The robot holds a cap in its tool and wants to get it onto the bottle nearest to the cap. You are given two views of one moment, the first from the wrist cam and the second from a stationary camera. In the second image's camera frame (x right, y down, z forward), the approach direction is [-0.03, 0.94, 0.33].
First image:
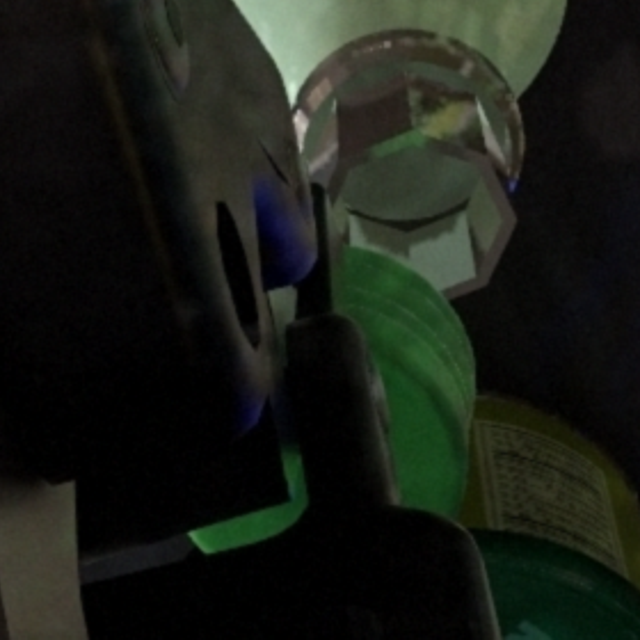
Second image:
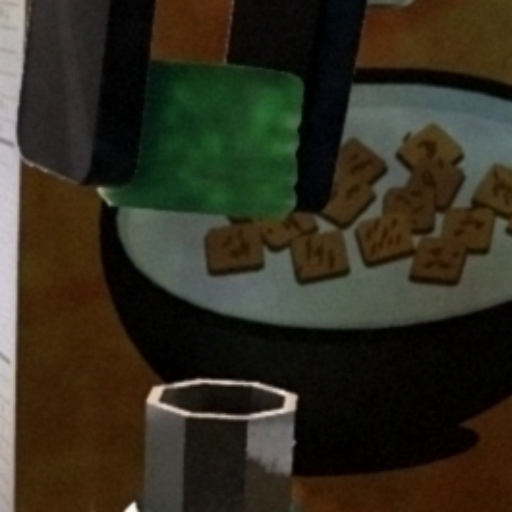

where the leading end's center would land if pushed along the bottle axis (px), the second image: (190, 383)
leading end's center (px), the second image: (195, 212)

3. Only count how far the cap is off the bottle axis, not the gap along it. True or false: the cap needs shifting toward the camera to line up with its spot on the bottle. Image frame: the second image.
True

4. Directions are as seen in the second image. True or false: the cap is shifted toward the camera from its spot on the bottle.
False
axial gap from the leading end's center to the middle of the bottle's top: 23.0 mm

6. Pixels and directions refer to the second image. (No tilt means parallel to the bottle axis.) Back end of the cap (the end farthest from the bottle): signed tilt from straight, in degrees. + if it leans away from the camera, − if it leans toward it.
7°
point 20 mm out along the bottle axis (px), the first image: (425, 327)
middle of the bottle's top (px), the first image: (413, 223)
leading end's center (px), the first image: (330, 365)
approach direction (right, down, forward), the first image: [-0.02, -0.41, 0.91]
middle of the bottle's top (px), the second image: (222, 398)
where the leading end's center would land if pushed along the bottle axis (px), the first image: (327, 242)
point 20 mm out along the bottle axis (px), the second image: (228, 245)

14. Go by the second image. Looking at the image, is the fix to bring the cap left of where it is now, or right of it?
The fix is to bring it right.

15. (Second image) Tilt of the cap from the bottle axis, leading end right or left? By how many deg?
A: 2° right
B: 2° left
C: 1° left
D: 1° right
B
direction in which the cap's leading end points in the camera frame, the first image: [0.08, -0.34, 0.94]
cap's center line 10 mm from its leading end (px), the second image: (201, 133)
